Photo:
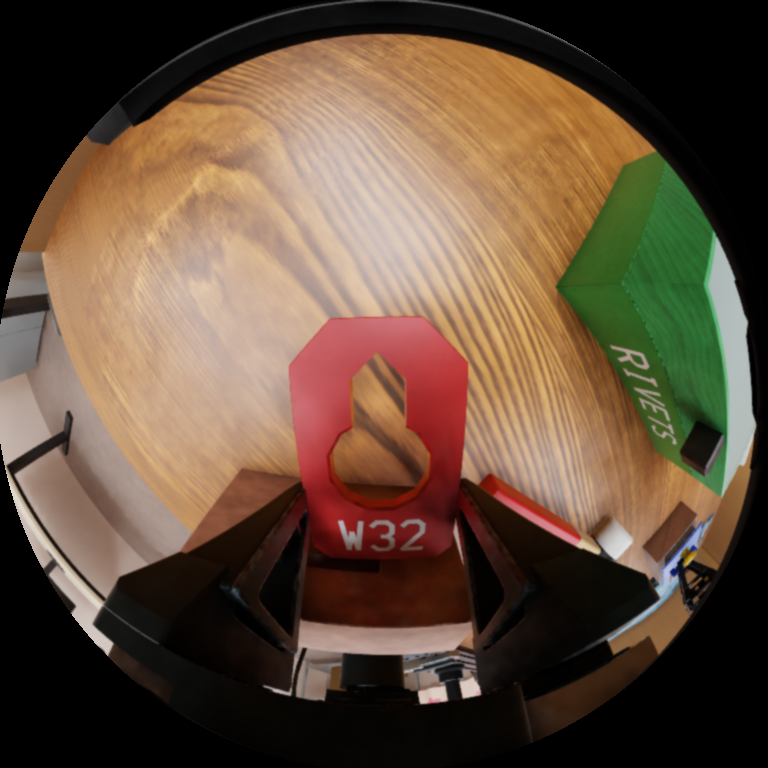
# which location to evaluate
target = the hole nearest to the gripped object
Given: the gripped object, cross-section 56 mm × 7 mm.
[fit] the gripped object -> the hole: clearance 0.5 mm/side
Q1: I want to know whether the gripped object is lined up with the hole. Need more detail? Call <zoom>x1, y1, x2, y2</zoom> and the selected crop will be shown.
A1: <zoom>220, 280, 610, 670</zoom>
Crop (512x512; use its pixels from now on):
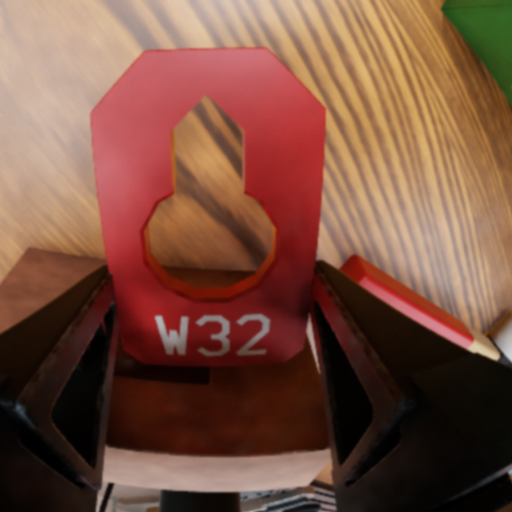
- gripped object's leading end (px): (214, 359)

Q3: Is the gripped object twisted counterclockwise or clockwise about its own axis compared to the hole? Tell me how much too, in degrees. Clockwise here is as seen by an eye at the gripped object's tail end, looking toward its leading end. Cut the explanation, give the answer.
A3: clockwise, 1.2 degrees
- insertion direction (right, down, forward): [-0.08, 0.96, 0.26]
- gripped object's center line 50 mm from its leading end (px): (210, 224)

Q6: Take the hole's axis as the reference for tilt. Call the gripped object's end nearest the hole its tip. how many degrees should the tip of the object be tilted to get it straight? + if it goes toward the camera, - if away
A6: -5.3°
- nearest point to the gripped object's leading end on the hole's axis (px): (125, 355)

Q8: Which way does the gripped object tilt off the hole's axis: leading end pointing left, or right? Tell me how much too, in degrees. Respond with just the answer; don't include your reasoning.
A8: right, 5.2 degrees

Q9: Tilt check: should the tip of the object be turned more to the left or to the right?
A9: left
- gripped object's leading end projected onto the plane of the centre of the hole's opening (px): (212, 372)
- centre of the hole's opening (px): (126, 368)
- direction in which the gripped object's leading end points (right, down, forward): [0.02, 0.98, 0.18]
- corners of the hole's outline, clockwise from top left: (52, 346), (211, 367), (211, 384), (45, 361)
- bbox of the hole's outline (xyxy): [45, 346, 211, 384]
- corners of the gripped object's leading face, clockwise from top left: (144, 350), (284, 348), (287, 363), (140, 364)
